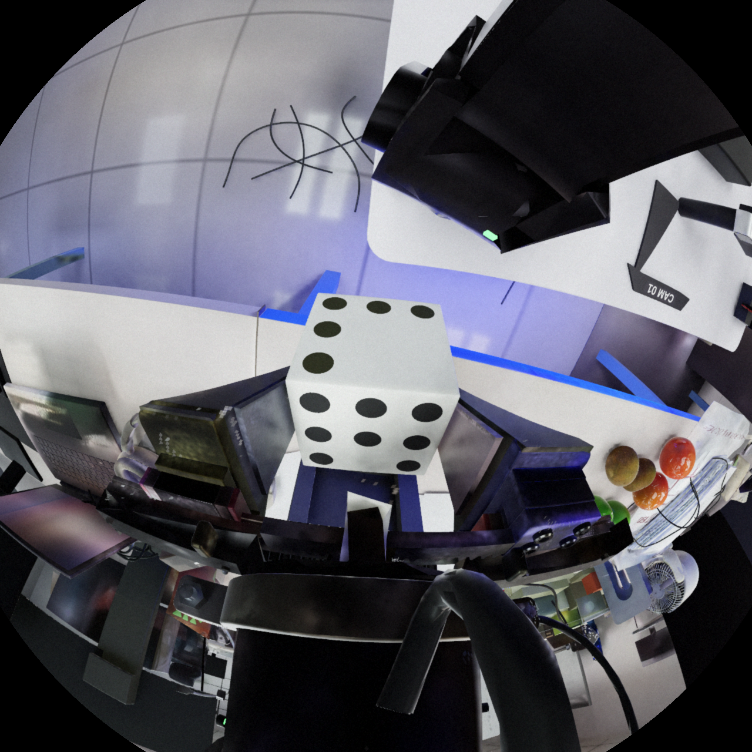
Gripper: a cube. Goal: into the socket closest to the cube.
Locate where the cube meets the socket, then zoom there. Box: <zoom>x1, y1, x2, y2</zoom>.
<zoom>210, 260, 600, 650</zoom>
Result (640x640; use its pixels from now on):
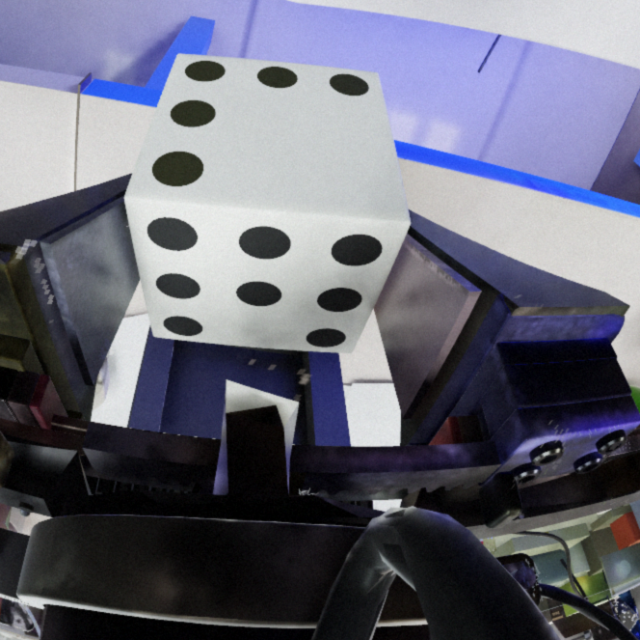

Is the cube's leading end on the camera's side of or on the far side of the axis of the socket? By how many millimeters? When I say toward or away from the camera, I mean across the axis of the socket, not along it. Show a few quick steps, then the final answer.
Leading end at (258, 267), socket at (241, 387)
Gap along the axis ≈ 76.3 mm
Pushed straight in, it lands at (221, 401)
Its miss has a component of 18.8 px towards the camera
Scale that way ≈ 1.85 px/mm
Offset = 18.8 / 1.85 = 10.2 mm
Answer: Camera's side, 10.2 mm

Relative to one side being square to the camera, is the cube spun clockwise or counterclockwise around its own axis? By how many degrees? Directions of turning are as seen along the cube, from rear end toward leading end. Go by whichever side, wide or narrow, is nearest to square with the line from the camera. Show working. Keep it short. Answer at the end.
Across its leading end, its midline runs from (168, 259) to (348, 274)
Square to the camera, that would run from (169, 257) to (348, 276)
So it's rolled about 1° counterclockwise
Answer: Counterclockwise, 1°

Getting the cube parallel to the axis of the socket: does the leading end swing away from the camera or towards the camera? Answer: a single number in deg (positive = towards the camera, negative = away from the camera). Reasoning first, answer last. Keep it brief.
If it were straight, the cube would be seen about 51° from end-on
It's seen about 36° from end-on
Its rear end leans 51 - 36 = 15° towards the camera, so its leading end points away from the camera
Answer: 15

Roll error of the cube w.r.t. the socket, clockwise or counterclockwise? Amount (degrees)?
Clockwise, 1°

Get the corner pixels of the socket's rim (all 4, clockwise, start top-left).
(177, 323), (307, 343), (316, 458), (157, 438)

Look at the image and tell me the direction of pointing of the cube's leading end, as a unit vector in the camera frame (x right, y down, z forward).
[-0.08, 0.71, 0.70]

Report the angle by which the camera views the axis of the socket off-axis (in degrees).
37°
